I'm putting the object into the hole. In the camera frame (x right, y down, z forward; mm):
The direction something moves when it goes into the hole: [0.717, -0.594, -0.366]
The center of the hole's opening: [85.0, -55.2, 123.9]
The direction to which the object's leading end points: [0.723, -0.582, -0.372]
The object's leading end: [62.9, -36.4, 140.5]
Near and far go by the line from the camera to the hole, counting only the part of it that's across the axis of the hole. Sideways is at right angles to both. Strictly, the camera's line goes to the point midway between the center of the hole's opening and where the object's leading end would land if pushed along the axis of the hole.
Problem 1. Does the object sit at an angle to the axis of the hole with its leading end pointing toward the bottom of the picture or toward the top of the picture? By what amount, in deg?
1° down

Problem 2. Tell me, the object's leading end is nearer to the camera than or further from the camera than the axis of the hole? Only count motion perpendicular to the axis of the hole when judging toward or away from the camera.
Further

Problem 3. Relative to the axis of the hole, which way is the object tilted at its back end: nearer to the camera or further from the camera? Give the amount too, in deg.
0°
